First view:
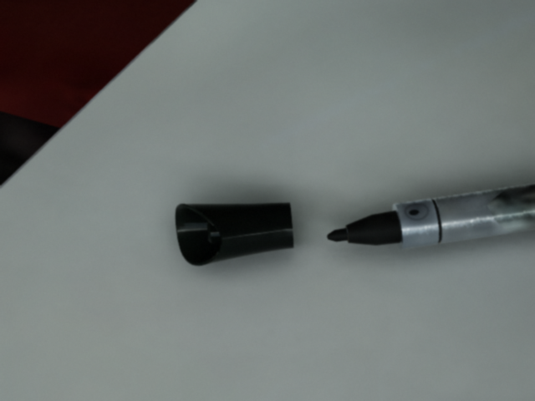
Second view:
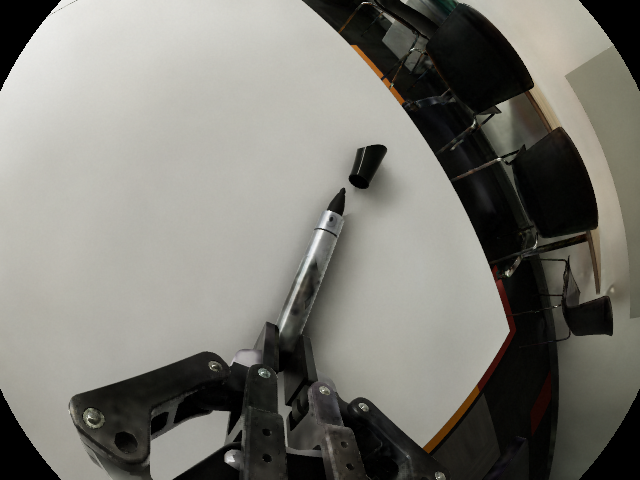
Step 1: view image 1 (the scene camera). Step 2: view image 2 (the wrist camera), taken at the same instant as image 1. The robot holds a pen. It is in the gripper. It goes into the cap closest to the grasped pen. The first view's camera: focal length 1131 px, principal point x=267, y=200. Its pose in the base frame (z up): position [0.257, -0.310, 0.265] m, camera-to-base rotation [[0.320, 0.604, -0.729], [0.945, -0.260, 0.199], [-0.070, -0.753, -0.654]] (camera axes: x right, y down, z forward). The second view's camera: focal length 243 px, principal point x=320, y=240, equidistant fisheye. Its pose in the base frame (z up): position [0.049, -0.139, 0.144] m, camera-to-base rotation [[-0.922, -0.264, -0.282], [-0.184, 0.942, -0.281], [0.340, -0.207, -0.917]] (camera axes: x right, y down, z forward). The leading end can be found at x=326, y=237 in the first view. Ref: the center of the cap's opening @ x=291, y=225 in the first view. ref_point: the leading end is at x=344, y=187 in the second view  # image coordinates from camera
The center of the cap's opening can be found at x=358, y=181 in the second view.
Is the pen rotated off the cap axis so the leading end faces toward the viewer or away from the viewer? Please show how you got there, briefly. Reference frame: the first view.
Leading end at x=326, y=237
50 mm back along its center line: x=474, y=215
If it were straight, that would be at x=477, y=225
The difference has a component of 1.5 px away from the viewer
At about 0.57 px/mm, that's 1.5 / 0.57 = 2.6 mm
Its tail end leans asin(2.6 / 50) = 3° that way, so its leading end points toward the viewer
Final answer: toward
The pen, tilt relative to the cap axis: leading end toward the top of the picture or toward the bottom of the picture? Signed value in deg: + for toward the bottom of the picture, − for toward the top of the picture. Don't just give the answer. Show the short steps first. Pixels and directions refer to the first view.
Leading end at x=326, y=237
50 mm back along its center line: x=474, y=215
If it were straight, that would be at x=477, y=225
The difference has a component of 10.6 px toward the top of the picture
At about 3.0 px/mm, that's 10.6 / 3.0 = 3.5 mm
Its tail end leans asin(3.5 / 50) = 4° that way, so its leading end points toward the bottom of the picture
Final answer: 4
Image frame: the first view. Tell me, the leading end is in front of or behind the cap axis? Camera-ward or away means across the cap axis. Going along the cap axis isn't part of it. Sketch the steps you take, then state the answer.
The first view: leading end at x=326, y=237, cap at x=291, y=225
The second view: leading end at x=344, y=187, cap at x=358, y=181
Let g be the gap along the axis, d the offset away from the first view's camera, and s the offset downward in the first view
s ≈ 4.8 mm
In the first view it looks 11.3 mm out along the axis: 1.0 g - 0.03 d = 11.3
In the second view it looks -7.0 mm across the axis (right is positive): 0.55 d - 0.84 s = -7.0
Solving: g = 11.1 mm, d = -5.4 mm
Final answer: in front
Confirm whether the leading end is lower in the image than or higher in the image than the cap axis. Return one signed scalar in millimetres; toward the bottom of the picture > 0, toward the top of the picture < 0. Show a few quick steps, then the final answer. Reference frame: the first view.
Leading end at x=326, y=237, cap at x=291, y=225
Gap along the axis ≈ 11.2 mm
Pushed straight in, it lands at x=293, y=239
Its miss has a component of 14.5 px toward the bottom of the picture
Scale that way ≈ 3.0 px/mm
Offset = 14.5 / 3.0 = 4.8 mm
Final answer: 4.8
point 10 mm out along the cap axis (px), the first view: x=321, y=223
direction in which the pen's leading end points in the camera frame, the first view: [-0.99, 0.14, -0.06]
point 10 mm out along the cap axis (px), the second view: x=353, y=192
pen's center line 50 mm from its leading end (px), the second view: x=317, y=254
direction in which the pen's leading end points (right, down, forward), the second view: [0.35, -0.88, 0.33]
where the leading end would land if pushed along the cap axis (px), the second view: x=350, y=175
